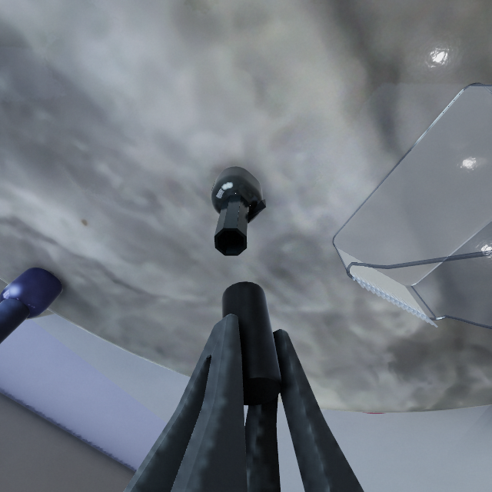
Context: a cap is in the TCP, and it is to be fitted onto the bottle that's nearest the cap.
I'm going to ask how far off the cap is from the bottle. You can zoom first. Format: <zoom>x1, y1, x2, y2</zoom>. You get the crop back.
<zoom>70, 190, 340, 460</zoom>
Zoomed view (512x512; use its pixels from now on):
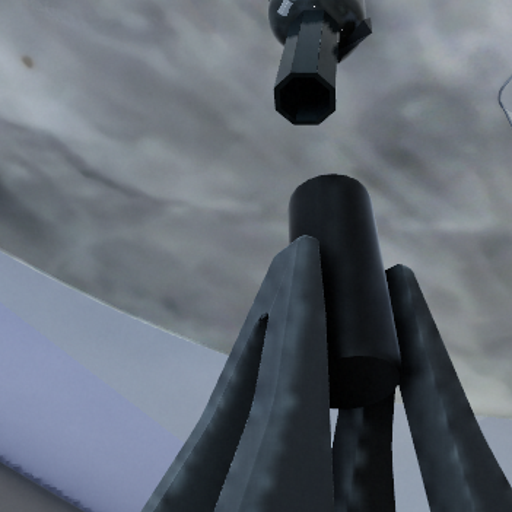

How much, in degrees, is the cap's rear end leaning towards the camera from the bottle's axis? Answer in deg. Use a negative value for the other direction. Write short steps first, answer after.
Leading end at (329, 205)
30 mm back along its center line: (343, 313)
If it were straight, that would be at (324, 309)
The difference has a component of 3.0 px away from the camera
At about 3.32 px/mm, that's 3.0 / 3.32 = 0.9 mm
Its rear end leans asin(0.9 / 30) = 2° that way, so its leading end points towards the camera
Final answer: -2

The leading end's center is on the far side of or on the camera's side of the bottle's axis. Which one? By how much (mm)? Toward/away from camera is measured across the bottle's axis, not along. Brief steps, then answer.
Leading end at (329, 205), bottle at (304, 99)
Gap along the axis ≈ 12.2 mm
Pushed straight on, it lands at (331, 174)
Its miss has a component of 71.7 px away from the camera
Scale that way ≈ 3.23 px/mm
Offset = 71.7 / 3.23 = 22.2 mm
Final answer: Far side, 22.2 mm

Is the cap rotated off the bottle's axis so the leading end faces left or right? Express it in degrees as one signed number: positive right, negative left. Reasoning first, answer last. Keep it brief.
Leading end at (329, 205)
30 mm back along its center line: (343, 313)
If it were straight, that would be at (324, 309)
The difference has a component of 19.1 px right
At about 5.08 px/mm, that's 19.1 / 5.08 = 3.8 mm
Its rear end leans asin(3.8 / 30) = 7° that way, so its leading end points left
Final answer: -7
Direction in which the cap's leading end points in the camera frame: [-0.10, -0.55, 0.83]
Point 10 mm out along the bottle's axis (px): (301, 122)
